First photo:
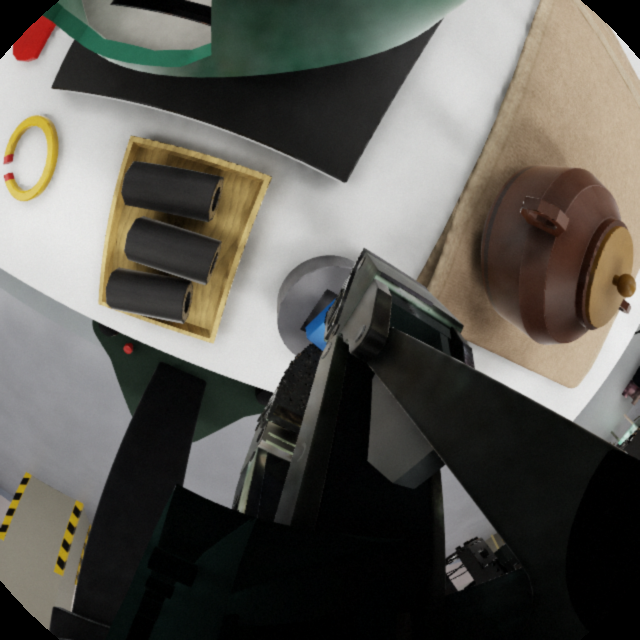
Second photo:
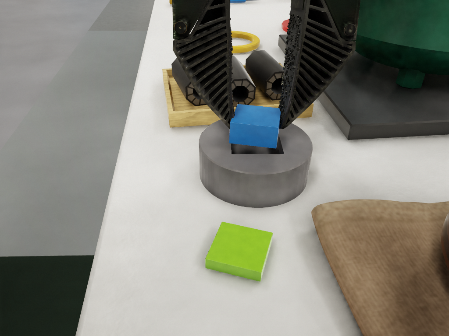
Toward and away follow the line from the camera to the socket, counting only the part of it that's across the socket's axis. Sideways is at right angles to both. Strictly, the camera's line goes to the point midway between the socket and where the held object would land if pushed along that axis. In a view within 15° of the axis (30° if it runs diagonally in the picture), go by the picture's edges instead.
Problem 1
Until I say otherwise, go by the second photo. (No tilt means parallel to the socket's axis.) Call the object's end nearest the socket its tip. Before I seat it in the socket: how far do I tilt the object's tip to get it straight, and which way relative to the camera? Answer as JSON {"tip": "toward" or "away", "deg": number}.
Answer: {"tip": "away", "deg": 3}
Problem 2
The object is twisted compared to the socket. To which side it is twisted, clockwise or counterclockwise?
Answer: Clockwise
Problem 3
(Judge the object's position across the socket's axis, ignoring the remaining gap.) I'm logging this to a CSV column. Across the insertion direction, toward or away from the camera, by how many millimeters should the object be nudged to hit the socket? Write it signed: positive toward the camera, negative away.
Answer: -2
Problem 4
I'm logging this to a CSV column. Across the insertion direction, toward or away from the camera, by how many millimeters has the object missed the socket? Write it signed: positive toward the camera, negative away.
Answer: 2
